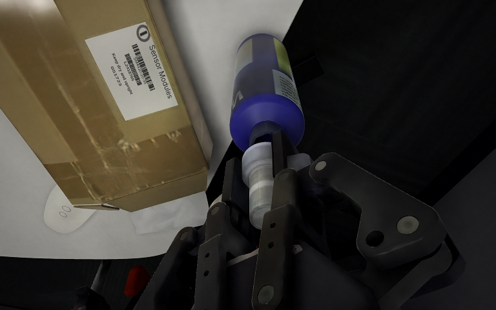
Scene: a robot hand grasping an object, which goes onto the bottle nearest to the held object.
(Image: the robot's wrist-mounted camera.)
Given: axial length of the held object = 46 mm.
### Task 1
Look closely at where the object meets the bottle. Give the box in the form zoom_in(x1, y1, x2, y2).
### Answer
zoom_in(210, 120, 330, 240)
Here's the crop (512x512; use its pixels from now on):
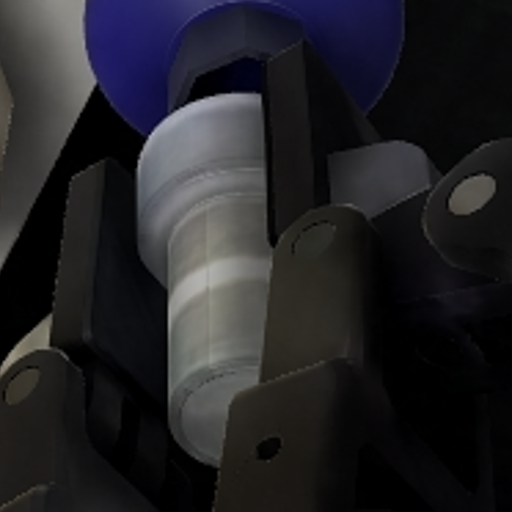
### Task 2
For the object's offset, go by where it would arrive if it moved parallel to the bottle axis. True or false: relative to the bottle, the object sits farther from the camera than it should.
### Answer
True
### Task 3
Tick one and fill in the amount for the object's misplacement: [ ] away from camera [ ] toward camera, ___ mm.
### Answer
Away from camera, 2.1 mm
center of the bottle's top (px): [249, 115]
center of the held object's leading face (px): [240, 174]
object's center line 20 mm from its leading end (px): [244, 272]
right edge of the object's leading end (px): [344, 169]
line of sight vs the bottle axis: 35.3°
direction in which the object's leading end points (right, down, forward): [0.01, -0.61, 0.79]
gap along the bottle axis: 11.2 mm
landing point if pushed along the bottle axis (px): [238, 128]
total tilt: 1.4°
